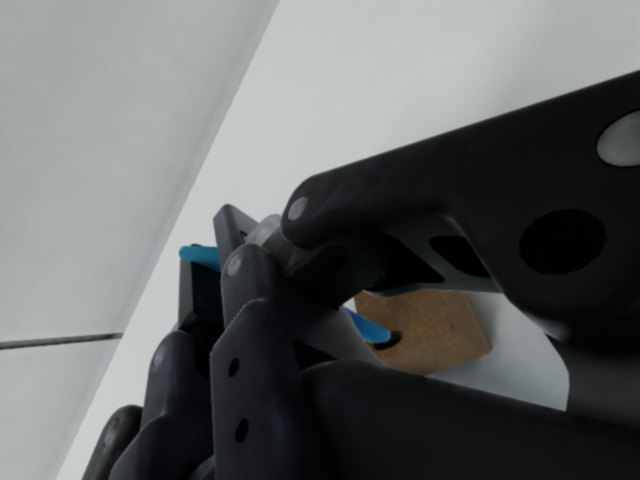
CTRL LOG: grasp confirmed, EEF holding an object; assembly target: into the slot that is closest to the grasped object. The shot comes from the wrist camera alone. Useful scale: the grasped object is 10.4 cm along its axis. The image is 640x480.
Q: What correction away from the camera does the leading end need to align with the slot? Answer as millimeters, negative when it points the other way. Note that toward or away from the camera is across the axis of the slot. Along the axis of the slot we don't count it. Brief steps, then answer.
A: Leading end at [386, 339], slot at [387, 340]
Gap along the axis ≈ 11.1 mm
Pushed straight in, it lands at [397, 345]
Its miss has a component of 11.7 px closer to the camera
Scale that way ≈ 1.82 px/mm
Offset = 11.7 / 1.82 = 6.4 mm
So: 6.4

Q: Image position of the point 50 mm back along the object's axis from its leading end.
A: [315, 305]

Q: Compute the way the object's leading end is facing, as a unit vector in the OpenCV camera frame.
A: [0.64, 0.43, 0.64]

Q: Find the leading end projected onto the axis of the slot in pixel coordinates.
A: [375, 334]
